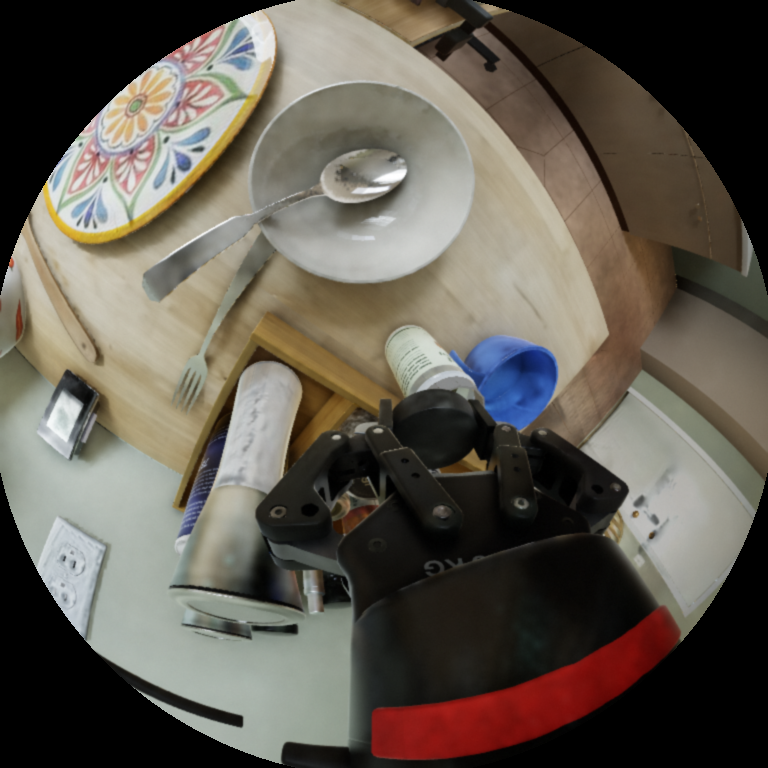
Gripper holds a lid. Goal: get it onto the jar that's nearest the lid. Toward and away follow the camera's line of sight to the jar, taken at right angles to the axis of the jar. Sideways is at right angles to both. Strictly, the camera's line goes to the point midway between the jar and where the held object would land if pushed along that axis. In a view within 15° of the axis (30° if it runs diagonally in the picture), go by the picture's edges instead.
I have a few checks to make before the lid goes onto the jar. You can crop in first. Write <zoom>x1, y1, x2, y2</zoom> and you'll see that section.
<zoom>300, 310, 520, 530</zoom>
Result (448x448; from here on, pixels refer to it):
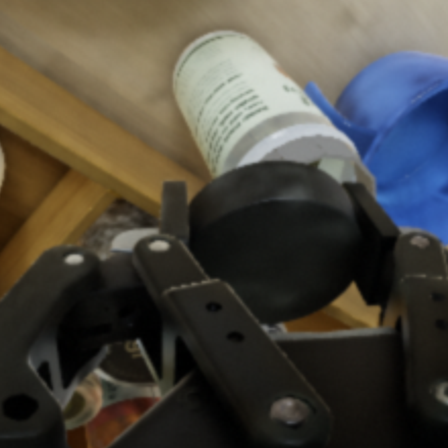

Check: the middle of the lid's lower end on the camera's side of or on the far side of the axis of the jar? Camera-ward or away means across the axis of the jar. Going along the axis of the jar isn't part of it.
Camera's side

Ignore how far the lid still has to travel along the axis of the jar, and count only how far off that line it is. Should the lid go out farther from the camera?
Yes

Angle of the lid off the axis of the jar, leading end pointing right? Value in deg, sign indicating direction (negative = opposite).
+12

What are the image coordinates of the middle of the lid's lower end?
x=267, y=231

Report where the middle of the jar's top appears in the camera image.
x=313, y=216

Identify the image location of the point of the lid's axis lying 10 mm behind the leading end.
x=271, y=255

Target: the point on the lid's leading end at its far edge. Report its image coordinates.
x=298, y=280

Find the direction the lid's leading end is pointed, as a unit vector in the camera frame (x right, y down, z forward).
[-0.01, -0.58, 0.82]

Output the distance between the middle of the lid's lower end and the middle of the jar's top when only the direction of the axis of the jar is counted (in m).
0.0054

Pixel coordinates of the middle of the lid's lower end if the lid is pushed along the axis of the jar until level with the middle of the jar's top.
x=261, y=219

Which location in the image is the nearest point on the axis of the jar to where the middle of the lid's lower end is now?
x=320, y=226

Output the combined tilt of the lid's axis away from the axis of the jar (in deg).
12
